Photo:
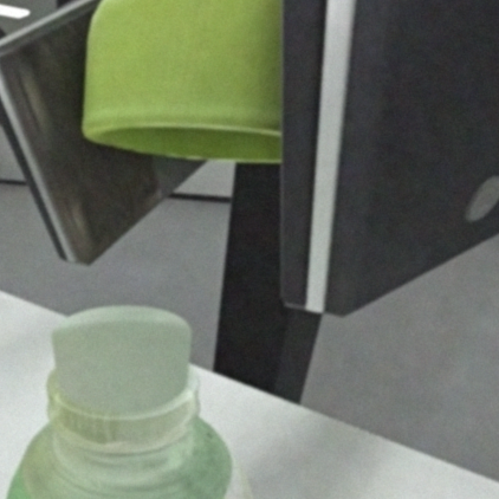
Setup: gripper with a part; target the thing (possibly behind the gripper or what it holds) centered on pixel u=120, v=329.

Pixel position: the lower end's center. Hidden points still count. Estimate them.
(209, 147)
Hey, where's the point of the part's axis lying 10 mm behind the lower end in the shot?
(225, 42)
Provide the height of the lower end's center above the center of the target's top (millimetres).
29 mm
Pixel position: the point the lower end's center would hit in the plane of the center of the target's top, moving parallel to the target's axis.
(191, 359)
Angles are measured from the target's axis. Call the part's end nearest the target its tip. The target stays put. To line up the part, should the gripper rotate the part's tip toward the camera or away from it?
Rotate the tip 7° away from the camera.
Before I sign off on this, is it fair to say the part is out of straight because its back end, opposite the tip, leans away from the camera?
Yes
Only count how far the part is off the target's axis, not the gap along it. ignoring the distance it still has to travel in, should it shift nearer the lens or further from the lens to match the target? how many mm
further from the lens, 12 mm
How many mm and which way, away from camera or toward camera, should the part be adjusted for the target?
12 mm away from the camera.
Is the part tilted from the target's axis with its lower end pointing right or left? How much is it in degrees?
Left, 6 degrees
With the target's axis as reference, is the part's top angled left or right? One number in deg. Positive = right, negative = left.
+6
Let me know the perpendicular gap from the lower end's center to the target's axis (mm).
17 mm
